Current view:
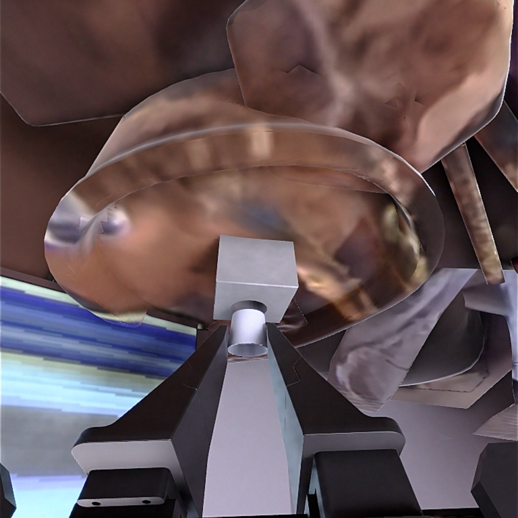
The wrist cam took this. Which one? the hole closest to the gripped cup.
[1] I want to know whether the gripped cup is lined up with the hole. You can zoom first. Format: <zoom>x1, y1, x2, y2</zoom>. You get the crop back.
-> <zoom>190, 260, 290, 360</zoom>
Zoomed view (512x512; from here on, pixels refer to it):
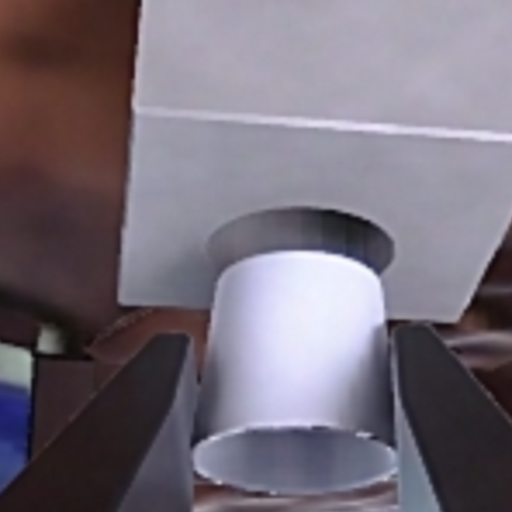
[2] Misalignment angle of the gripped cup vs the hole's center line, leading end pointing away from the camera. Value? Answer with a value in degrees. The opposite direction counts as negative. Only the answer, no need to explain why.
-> -1
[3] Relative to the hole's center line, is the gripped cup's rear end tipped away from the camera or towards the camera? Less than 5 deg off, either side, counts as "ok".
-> ok
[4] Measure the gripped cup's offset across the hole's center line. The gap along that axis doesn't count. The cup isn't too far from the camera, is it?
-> No, it isn't.
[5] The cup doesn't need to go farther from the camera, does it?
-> Yes, it does.
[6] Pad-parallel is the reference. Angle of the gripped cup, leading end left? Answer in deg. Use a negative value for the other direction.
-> -2
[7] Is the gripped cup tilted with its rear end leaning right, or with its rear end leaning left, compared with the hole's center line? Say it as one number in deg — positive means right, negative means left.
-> -1
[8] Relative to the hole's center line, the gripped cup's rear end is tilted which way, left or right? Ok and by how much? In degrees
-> left, 1 deg
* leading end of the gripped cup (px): (299, 285)
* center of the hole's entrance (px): (300, 253)
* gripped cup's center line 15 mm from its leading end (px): (296, 419)
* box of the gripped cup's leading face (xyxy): [215, 248, 382, 319]
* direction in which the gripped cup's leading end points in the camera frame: [0.00, -0.81, 0.59]
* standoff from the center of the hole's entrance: 6.1 mm
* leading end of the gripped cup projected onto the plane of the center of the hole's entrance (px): (299, 236)
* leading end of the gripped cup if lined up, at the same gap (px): (299, 301)
